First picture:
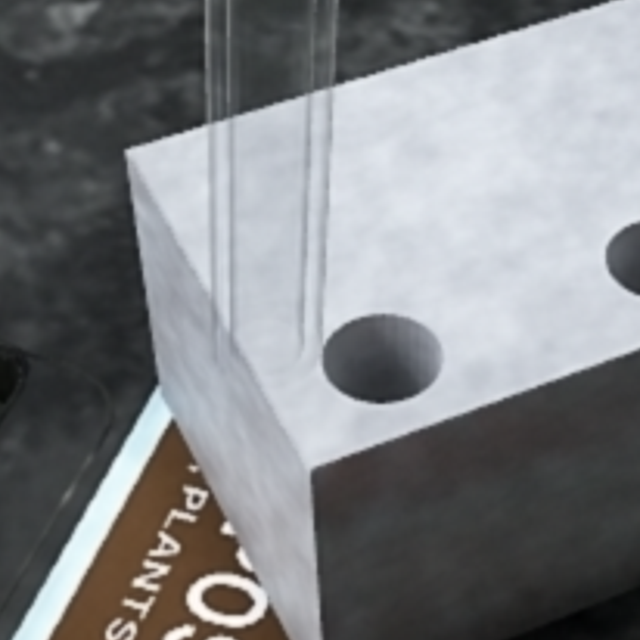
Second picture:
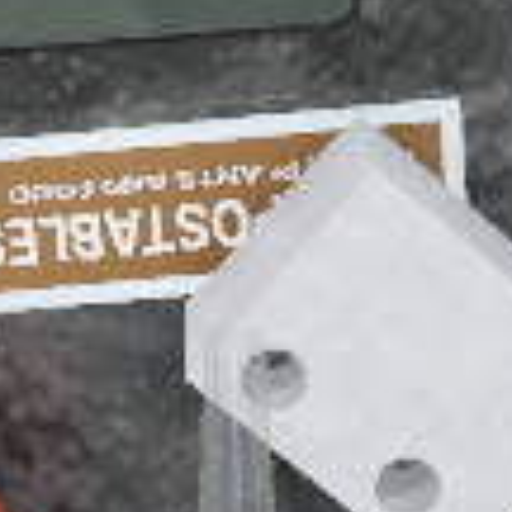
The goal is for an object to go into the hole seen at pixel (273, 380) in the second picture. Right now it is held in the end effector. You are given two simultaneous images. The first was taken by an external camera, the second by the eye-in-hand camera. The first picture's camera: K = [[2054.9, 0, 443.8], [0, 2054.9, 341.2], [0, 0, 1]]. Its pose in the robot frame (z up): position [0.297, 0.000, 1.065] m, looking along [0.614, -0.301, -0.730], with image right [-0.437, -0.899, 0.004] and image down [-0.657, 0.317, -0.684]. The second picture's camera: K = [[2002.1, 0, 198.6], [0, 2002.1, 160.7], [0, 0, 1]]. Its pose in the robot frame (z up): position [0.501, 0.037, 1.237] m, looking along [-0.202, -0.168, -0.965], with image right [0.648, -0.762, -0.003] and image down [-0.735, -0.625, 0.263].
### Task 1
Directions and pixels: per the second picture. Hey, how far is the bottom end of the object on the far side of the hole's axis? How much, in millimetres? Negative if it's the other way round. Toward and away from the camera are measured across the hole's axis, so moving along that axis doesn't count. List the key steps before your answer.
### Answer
The second picture: leading end at (235, 341), hole at (273, 380)
The first picture: leading end at (266, 346), hole at (382, 357)
Let g be the gap along the axis, d the offset away from the second picture's camera, and s the offset to the right in the second picture
s ≈ -5.9 mm
In the second picture it looks -6.7 mm out along the axis: 0.37 g + 0.93 d + 0.02 s = -6.7
In the first picture it looks 1.3 mm out along the axis: 0.68 g - 0.28 d + 0.68 s = 1.3
Solving: g = 4.2 mm, d = -8.8 mm
=> -8.8
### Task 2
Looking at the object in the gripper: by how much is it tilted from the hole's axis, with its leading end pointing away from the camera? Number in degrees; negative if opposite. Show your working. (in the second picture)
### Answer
Leading end at (235, 341)
50 mm back along its center line: (236, 494)
If it were straight, that would be at (240, 467)
The difference has a component of 26.8 px farther from the camera
At about 6.64 px/mm, that's 26.8 / 6.64 = 4.0 mm
Its tail end leans asin(4.0 / 50) = 5° that way, so its leading end points closer to the camera
=> -5
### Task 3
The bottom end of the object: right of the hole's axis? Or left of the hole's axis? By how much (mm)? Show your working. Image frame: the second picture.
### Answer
Leading end at (235, 341), hole at (273, 380)
Gap along the axis ≈ 4.3 mm
Pushed straight in, it lands at (234, 332)
Its miss has a component of 35.6 px left
Scale that way ≈ 6.05 px/mm
Offset = 35.6 / 6.05 = 5.9 mm
=> left, 5.9 mm
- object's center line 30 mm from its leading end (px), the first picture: (270, 99)
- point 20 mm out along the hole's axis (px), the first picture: (378, 198)
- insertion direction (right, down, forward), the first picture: [0.00, 0.68, 0.73]
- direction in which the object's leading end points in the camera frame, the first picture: [-0.07, 0.65, 0.76]
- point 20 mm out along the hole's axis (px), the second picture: (277, 427)
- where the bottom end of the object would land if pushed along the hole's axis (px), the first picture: (269, 378)
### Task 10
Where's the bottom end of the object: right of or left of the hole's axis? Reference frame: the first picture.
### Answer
left
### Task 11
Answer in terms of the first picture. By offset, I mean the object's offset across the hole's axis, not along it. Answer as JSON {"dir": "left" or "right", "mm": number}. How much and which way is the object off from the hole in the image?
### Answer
{"dir": "left", "mm": 10.4}
